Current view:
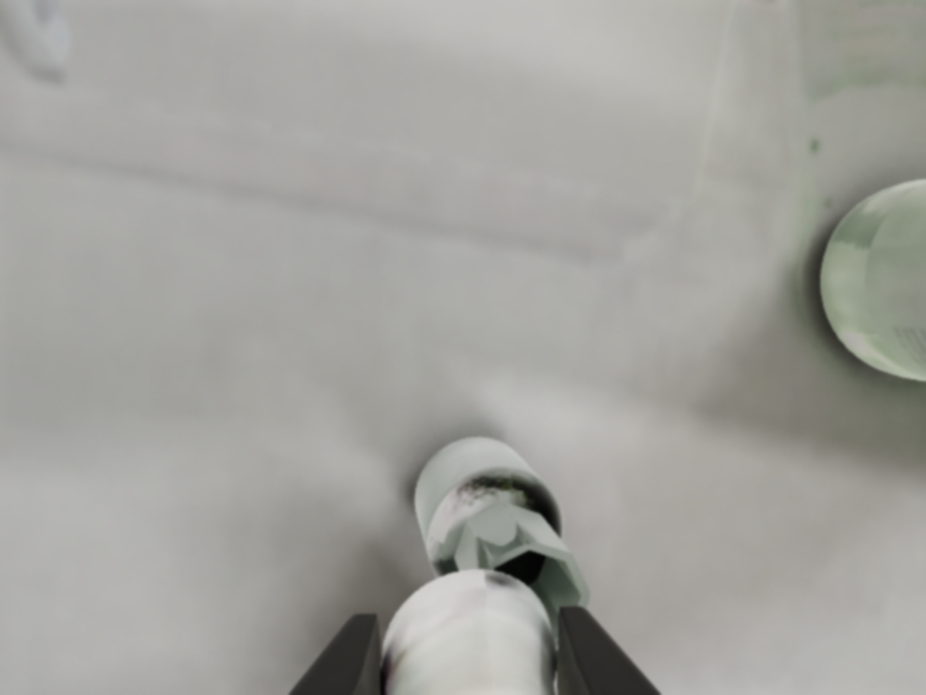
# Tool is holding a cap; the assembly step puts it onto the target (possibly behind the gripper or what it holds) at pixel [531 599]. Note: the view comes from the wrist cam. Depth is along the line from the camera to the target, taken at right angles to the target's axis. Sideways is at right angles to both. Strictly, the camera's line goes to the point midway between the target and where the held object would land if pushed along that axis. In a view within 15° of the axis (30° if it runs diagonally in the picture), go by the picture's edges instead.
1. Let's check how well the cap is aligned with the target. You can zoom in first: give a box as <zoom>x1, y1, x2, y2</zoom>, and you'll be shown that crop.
<zoom>250, 285, 660, 695</zoom>
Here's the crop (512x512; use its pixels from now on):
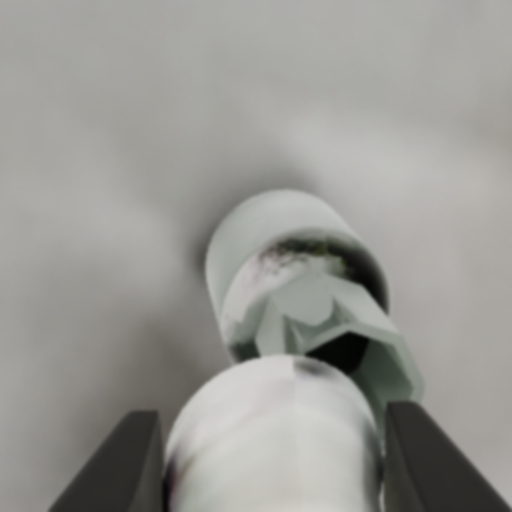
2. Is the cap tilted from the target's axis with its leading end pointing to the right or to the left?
Right
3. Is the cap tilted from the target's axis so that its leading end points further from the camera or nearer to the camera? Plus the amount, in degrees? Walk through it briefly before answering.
Leading end at (270, 449)
10 mm back along its center line: (273, 499)
If it were straight, that would be at (283, 490)
The difference has a component of 4.8 px further from the camera
At about 10.2 px/mm, that's 4.8 / 10.2 = 0.5 mm
Its tail end leans asin(0.5 / 10) = 3° that way, so its leading end points nearer to the camera
Answer: Nearer, 3 degrees
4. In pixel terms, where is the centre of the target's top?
(351, 392)
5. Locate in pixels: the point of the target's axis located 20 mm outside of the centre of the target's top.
(389, 461)
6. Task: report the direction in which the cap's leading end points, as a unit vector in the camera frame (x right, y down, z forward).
[-0.02, -0.16, 0.99]
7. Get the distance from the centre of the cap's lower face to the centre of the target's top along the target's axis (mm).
14.1 mm
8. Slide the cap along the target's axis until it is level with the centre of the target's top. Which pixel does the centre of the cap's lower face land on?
(256, 401)
